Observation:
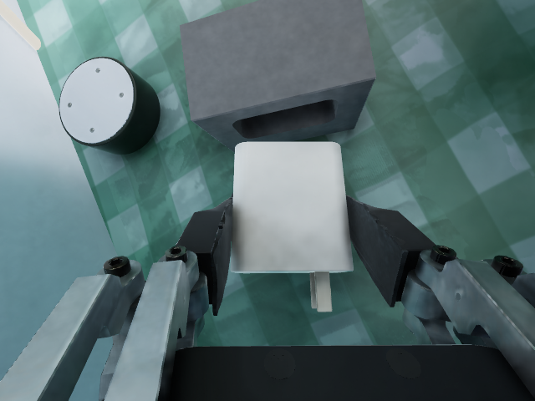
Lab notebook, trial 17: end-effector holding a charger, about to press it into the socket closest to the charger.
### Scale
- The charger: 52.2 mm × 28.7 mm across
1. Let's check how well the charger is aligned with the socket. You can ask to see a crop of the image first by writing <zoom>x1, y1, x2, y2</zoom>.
<zoom>120, 70, 420, 370</zoom>
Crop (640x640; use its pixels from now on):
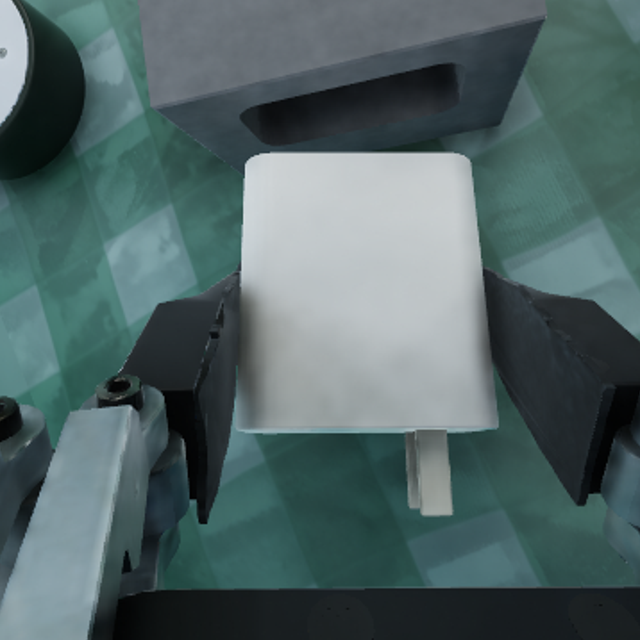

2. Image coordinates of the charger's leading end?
[355, 182]

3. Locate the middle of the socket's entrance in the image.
[353, 109]

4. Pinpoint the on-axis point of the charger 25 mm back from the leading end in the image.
[358, 278]

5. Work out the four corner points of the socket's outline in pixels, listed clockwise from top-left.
[231, 111], [468, 57], [459, 109], [268, 148]

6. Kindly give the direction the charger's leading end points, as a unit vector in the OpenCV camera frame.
[-0.01, -0.95, 0.31]

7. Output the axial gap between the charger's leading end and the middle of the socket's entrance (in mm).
18.1

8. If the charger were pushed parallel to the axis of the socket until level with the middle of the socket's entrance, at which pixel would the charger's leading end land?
[344, 111]

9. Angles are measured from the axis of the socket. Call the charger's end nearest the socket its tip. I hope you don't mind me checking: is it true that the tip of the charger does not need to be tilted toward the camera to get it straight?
No

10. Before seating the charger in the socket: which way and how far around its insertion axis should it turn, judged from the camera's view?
counterclockwise 13°

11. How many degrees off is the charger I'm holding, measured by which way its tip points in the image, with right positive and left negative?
6°

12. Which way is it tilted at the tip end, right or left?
right

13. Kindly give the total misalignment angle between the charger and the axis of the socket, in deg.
15
